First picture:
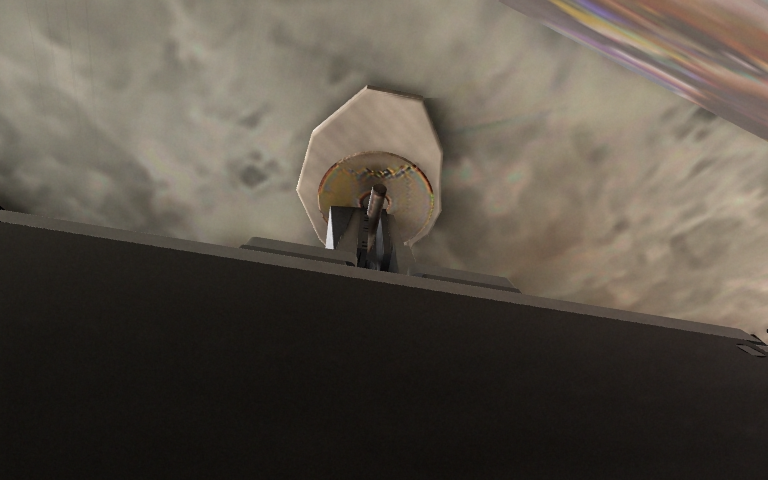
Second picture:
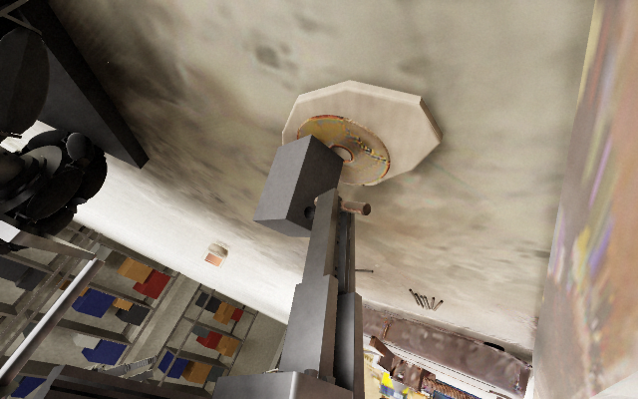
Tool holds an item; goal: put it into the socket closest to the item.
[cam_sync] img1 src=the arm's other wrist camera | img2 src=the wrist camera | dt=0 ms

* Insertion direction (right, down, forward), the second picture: [-0.68, 0.08, 0.73]
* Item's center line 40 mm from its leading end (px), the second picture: (362, 208)
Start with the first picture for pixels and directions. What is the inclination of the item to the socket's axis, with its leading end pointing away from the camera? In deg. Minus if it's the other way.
12
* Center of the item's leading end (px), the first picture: (366, 247)
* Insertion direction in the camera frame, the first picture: [-0.18, 0.75, 0.63]
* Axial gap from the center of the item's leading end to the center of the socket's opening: 6 mm
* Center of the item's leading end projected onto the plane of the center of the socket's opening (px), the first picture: (364, 255)
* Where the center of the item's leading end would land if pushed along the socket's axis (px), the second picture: (311, 202)
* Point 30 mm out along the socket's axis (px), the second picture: (343, 210)
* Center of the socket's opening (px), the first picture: (367, 265)
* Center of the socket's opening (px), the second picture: (309, 213)
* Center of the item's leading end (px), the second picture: (317, 201)
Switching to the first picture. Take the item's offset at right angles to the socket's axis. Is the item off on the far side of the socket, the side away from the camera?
Yes
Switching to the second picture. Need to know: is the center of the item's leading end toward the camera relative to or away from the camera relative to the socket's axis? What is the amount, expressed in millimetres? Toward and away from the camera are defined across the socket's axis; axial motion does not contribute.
Away, 3 mm
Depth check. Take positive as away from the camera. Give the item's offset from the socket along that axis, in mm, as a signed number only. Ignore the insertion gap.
+3
